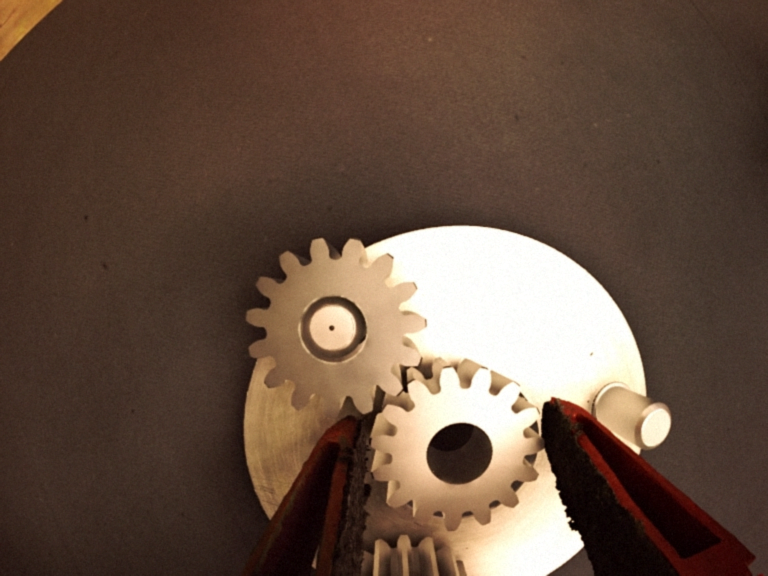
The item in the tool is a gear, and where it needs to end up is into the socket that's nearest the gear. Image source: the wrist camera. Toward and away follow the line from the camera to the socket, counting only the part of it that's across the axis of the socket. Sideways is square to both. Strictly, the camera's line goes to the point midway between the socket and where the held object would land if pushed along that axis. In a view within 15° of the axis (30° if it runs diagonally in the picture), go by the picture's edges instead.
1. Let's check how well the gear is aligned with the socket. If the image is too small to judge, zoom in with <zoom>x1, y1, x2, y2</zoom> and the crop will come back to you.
<zoom>210, 176, 610, 576</zoom>
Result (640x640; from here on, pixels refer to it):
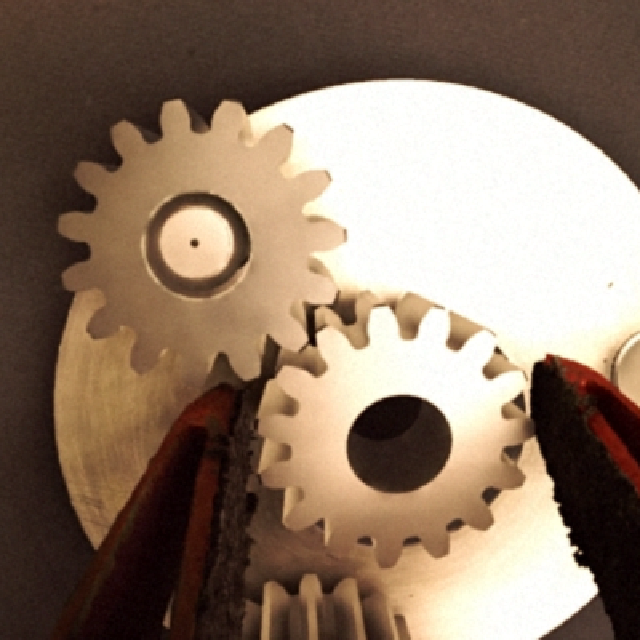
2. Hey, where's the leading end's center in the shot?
(381, 401)
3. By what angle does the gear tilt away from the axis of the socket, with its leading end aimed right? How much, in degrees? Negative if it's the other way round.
0.1
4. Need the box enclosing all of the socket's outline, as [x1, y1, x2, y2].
[272, 314, 524, 548]
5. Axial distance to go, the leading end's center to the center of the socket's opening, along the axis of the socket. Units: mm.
4 mm
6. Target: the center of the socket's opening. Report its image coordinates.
(402, 439)
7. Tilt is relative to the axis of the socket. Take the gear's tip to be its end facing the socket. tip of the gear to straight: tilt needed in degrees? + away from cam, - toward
-4.9°
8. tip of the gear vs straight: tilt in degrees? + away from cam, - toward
+4.9°
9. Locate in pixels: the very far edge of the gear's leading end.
(423, 495)
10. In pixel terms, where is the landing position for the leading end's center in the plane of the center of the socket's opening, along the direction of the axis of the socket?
(378, 396)
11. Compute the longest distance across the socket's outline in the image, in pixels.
258 px
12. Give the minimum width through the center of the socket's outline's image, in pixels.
227 px
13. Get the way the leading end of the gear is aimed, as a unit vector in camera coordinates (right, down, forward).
[0.05, 0.09, 0.99]
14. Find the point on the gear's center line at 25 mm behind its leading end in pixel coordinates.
(399, 444)
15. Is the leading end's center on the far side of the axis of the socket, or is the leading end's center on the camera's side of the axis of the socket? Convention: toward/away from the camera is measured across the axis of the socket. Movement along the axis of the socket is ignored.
camera's side
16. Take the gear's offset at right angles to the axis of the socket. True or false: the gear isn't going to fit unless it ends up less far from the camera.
False
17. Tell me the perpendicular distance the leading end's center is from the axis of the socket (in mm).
11 mm
